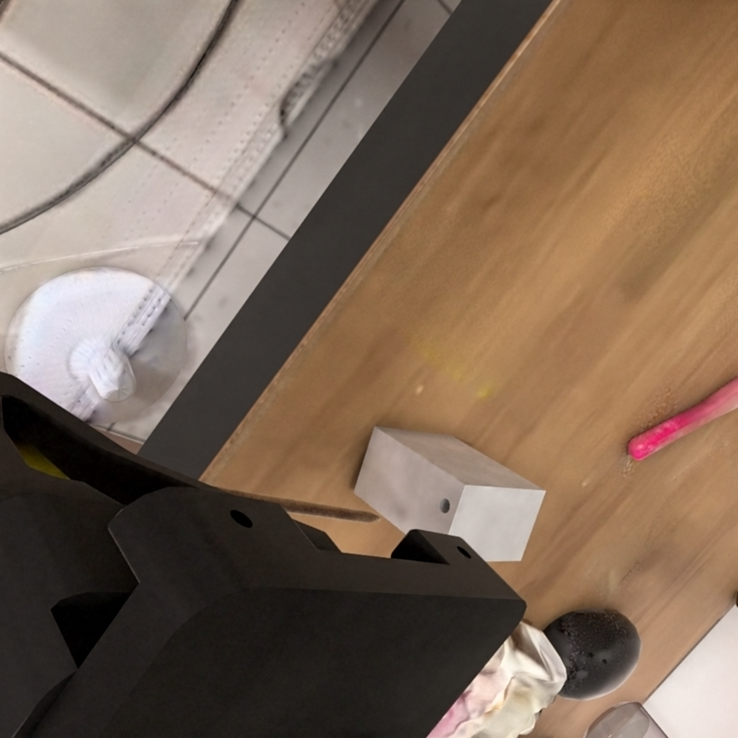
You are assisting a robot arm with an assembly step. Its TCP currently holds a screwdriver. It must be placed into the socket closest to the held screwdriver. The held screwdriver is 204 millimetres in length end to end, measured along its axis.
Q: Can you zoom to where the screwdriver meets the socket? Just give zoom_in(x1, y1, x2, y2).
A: zoom_in(290, 420, 490, 620)
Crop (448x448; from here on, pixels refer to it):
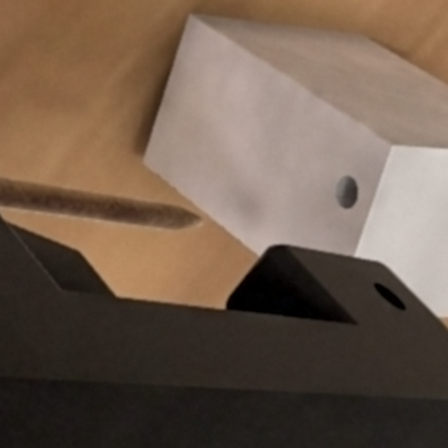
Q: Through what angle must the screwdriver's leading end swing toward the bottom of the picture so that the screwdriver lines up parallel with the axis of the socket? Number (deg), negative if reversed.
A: -4
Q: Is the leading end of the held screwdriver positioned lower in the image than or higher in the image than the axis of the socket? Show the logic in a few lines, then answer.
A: Leading end at [199, 221], socket at [347, 192]
Gap along the axis ≈ 23.9 mm
Pushed straight in, it lands at [308, 224]
Its miss has a component of 33.6 px toward the bottom of the picture
Scale that way ≈ 6.09 px/mm
Offset = 33.6 / 6.09 = 5.5 mm
Answer: Lower
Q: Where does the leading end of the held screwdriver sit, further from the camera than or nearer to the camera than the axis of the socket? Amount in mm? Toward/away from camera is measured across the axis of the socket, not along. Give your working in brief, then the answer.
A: Leading end at [199, 221], socket at [347, 192]
Gap along the axis ≈ 23.9 mm
Pushed straight in, it lands at [308, 224]
Its miss has a component of 37.9 px further from the camera
Scale that way ≈ 4.13 px/mm
Offset = 37.9 / 4.13 = 9.2 mm
Answer: Further, 9.2 mm
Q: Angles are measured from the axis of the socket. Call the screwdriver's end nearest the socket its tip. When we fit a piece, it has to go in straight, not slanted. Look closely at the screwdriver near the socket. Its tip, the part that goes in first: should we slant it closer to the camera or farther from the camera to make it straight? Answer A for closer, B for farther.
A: A
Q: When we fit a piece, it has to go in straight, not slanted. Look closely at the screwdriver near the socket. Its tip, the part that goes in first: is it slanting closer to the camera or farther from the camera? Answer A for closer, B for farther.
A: B
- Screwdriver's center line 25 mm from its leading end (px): [113, 207]
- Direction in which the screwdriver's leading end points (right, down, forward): [0.52, 0.24, 0.82]
